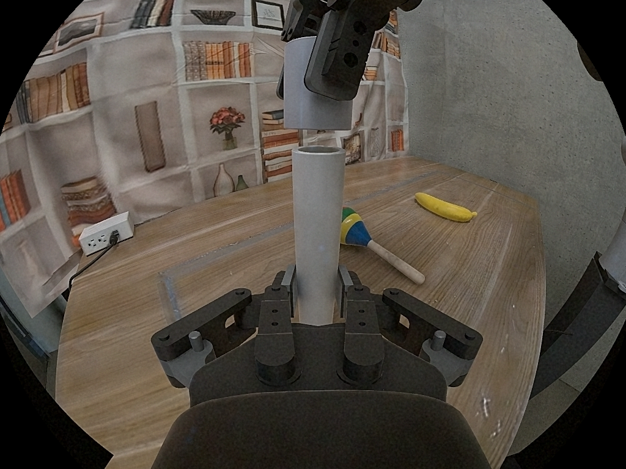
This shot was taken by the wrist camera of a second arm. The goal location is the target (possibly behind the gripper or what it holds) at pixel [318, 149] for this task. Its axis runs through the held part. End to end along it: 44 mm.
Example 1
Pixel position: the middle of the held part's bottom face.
(317, 128)
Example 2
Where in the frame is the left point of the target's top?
(291, 149)
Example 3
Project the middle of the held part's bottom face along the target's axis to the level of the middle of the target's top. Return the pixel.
(317, 147)
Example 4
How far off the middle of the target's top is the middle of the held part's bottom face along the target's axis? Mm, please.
10.2 mm
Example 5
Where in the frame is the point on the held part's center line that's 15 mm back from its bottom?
(318, 99)
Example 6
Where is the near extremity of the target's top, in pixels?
(318, 153)
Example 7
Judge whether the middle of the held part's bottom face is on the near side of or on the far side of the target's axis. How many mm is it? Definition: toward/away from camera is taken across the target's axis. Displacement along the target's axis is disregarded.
Can't tell exactly from this view: somewhere between 1.0 mm to the near side and 13.0 mm to the far side. A closer look or another angle would help.
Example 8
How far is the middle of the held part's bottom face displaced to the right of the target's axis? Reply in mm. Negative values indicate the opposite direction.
-0.6
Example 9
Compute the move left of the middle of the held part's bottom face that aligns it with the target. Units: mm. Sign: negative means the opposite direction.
-0.6
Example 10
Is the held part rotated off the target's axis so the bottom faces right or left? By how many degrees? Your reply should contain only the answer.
Left, 1°
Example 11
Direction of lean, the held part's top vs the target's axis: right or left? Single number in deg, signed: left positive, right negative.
-1
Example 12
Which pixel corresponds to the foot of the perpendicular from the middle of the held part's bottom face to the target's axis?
(318, 129)
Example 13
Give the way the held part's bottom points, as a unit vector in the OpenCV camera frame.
[-0.02, 0.87, 0.50]
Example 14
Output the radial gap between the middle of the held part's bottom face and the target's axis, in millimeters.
4.8 mm
